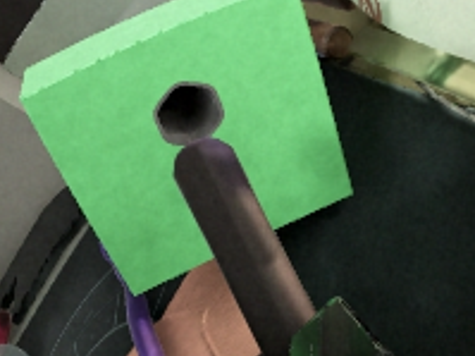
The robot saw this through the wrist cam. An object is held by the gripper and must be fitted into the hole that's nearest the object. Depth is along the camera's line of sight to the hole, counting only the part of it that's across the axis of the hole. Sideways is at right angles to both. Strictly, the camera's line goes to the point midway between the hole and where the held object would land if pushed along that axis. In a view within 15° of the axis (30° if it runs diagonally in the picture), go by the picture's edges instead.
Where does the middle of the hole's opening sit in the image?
(189, 114)
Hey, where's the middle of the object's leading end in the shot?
(198, 154)
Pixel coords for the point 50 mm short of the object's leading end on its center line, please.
(271, 298)
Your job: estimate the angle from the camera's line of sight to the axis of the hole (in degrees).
22.5°
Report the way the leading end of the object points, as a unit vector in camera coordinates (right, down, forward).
[-0.42, -0.82, 0.40]
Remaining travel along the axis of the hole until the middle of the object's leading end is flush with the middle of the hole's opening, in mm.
30 mm
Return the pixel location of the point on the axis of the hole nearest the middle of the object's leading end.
(211, 148)
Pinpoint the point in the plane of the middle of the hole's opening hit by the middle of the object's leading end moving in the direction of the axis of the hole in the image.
(178, 119)
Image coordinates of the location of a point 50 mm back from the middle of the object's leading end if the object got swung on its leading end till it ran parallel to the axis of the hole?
(250, 245)
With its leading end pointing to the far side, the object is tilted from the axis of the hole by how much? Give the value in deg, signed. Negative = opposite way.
-23.4
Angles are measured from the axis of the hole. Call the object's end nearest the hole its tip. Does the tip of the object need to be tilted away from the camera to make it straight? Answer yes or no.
yes
